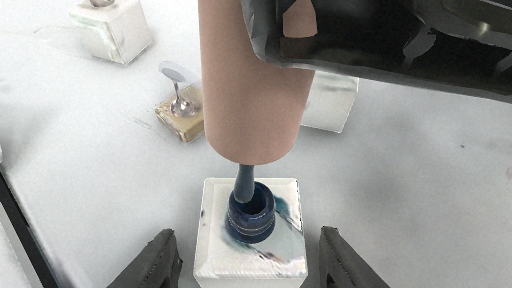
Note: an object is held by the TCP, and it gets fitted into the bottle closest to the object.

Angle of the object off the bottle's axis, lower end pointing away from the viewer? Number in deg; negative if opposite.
0
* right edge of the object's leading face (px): [252, 197]
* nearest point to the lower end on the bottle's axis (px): [251, 195]

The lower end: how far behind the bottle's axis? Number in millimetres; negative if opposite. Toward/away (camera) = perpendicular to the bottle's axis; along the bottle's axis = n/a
-0.4

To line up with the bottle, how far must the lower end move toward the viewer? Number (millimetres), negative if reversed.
-0.4
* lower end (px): [243, 196]
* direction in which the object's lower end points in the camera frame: [-0.09, 0.62, 0.78]
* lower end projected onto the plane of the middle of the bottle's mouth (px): [243, 200]

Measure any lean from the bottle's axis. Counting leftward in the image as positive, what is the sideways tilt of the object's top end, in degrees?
-4°

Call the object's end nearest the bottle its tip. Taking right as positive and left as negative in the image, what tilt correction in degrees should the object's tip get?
4°
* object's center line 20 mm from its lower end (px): [248, 146]
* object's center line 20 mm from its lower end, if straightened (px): [241, 146]
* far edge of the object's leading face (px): [243, 188]
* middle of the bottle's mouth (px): [251, 199]
